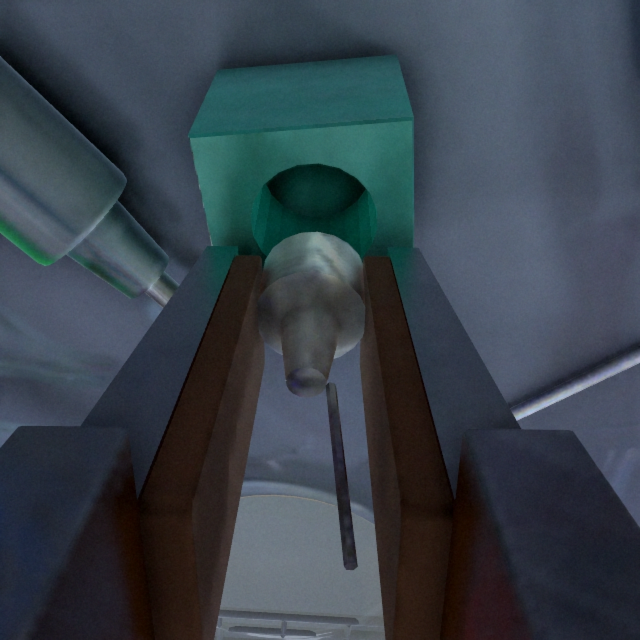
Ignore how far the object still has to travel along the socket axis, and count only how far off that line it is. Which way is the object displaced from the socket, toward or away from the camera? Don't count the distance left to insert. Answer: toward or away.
away
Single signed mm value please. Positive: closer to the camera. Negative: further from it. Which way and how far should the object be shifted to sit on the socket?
4.5
